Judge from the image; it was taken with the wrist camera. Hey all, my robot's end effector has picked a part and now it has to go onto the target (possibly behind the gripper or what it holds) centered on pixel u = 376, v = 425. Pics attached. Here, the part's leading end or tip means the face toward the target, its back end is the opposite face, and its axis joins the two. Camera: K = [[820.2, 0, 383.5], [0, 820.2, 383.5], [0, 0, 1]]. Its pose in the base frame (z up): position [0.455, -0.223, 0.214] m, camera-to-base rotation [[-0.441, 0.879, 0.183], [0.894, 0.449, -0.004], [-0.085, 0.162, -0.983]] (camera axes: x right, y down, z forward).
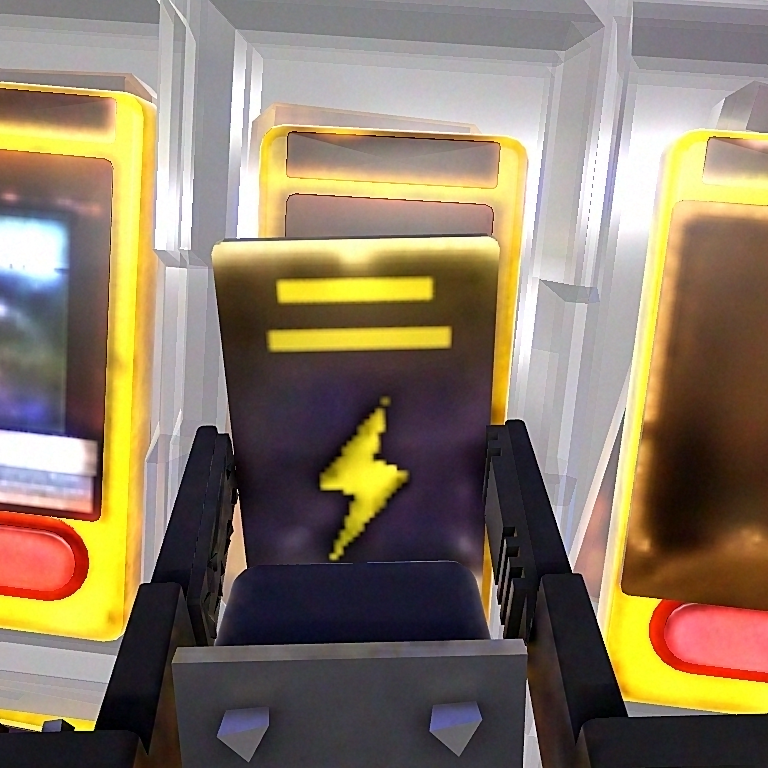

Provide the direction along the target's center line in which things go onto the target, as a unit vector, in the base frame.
[0.00, 0.00, -1.00]

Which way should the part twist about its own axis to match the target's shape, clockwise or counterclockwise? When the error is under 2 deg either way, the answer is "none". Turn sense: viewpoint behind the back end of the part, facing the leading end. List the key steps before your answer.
Across its leading end, its midline runs from [237, 462] to [487, 456]
Matched to the target, that would run from [236, 455] to [486, 463]
So it's rolled about 4° counterclockwise
=> clockwise

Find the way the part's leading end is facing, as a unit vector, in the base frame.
[-0.22, -0.23, -0.95]

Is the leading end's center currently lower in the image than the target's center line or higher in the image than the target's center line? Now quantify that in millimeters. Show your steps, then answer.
Leading end at [362, 459], target at [376, 425]
Gap along the axis ≈ 28.6 mm
Pushed straight on, it lands at [376, 427]
Its miss has a component of 1.8 px down in the image
Scale that way ≈ 4.34 px/mm
Offset = 1.8 / 4.34 = 0.4 mm
=> lower, 0.4 mm

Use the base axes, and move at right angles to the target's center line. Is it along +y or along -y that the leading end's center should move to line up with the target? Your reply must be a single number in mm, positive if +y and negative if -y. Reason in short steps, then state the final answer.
Move right ≈ -0.1 mm, along [-0.44, 0.90, 0.00]
Move down in the image ≈ -0.4 mm, along [0.90, 0.44, 0.00]
y: -0.1 × 0.9 + -0.4 × 0.44 = -0.3 mm
=> -0.3

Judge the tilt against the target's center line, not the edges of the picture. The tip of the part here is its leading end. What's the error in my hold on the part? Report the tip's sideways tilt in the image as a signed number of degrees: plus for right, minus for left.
-6°

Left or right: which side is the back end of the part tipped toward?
Right

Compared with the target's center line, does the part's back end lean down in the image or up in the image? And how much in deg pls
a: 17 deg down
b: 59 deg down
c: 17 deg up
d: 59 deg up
a

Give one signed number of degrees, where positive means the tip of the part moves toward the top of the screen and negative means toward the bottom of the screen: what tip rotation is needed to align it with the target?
-17
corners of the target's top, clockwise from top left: [259, 122], [531, 136], [482, 701], [240, 677]
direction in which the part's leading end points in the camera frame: [-0.02, -0.45, 0.89]
